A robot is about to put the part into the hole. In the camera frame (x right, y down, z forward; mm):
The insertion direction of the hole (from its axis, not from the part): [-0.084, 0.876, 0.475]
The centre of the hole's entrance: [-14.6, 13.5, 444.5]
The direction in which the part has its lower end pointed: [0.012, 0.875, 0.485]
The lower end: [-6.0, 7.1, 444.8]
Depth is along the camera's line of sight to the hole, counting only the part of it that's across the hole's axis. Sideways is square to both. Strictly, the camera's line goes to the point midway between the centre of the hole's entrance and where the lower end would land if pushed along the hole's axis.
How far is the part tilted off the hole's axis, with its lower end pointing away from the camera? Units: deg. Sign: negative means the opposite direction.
1
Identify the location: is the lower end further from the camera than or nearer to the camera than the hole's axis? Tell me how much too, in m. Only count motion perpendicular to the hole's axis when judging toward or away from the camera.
Further, 0.004 m
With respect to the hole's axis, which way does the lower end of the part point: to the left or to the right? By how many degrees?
Right, 5 degrees
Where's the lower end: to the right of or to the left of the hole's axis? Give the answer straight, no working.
Right
